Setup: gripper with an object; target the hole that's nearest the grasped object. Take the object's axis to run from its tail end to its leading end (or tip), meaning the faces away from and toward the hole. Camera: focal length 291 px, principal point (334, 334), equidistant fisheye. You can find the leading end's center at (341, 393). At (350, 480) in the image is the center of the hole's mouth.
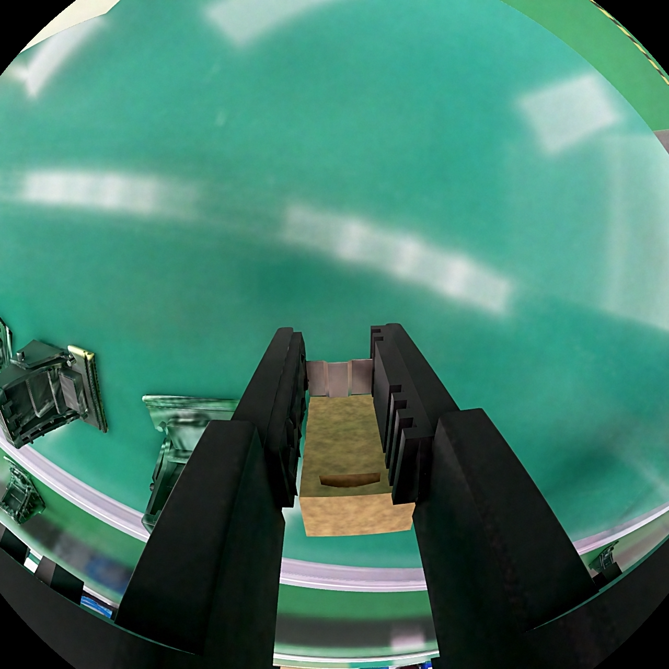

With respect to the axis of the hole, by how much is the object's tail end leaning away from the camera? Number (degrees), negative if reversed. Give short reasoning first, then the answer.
Leading end at (341, 393)
10 mm back along its center line: (340, 359)
If it were straight, that would be at (340, 357)
The difference has a component of 2.3 px closer to the camera
At about 1.76 px/mm, that's 2.3 / 1.76 = 1.3 mm
Its tail end leans asin(1.3 / 10) = 7° that way, so its leading end points farther from the camera
=> -7
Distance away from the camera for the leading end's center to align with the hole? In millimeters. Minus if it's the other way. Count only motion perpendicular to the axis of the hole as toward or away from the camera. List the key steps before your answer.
Leading end at (341, 393), hole at (350, 480)
Gap along the axis ≈ 33.1 mm
Pushed straight in, it lands at (344, 481)
Its miss has a component of 0.5 px closer to the camera
Scale that way ≈ 2.3 px/mm
Offset = 0.5 / 2.3 = 0.2 mm
=> +0.2
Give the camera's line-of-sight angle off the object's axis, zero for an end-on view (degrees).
51°
